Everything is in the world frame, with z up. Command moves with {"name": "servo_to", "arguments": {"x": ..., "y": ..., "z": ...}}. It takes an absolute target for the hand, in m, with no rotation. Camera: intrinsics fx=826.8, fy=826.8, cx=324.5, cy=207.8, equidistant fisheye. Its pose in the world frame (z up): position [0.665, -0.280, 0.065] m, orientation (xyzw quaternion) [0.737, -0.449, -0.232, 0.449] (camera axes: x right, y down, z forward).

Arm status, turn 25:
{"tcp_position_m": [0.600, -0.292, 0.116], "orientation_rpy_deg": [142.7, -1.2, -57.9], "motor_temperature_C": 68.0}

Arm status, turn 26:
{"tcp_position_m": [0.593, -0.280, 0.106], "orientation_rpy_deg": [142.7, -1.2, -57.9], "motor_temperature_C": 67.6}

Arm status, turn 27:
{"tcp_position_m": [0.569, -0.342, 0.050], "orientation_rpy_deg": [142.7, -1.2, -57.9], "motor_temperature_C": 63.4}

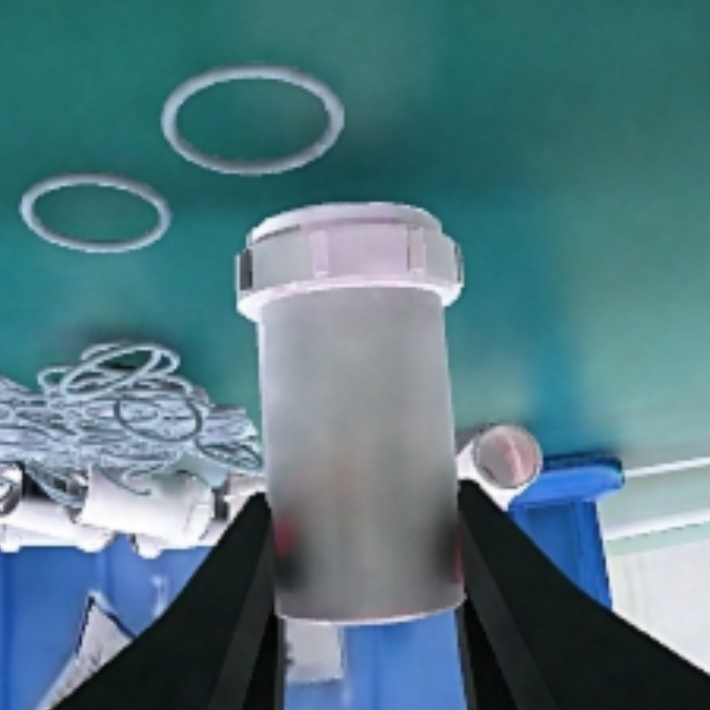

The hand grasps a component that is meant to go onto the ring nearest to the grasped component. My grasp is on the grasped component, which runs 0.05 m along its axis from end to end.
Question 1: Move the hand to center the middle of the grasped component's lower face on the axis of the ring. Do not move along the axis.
{"name": "servo_to", "arguments": {"x": 0.573, "y": -0.327, "z": 0.050}}

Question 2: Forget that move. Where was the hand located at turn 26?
[0.593, -0.280, 0.106]

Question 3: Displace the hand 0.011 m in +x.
{"name": "servo_to", "arguments": {"x": 0.580, "y": -0.342, "z": 0.050}}

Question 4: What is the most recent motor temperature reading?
63.4 C
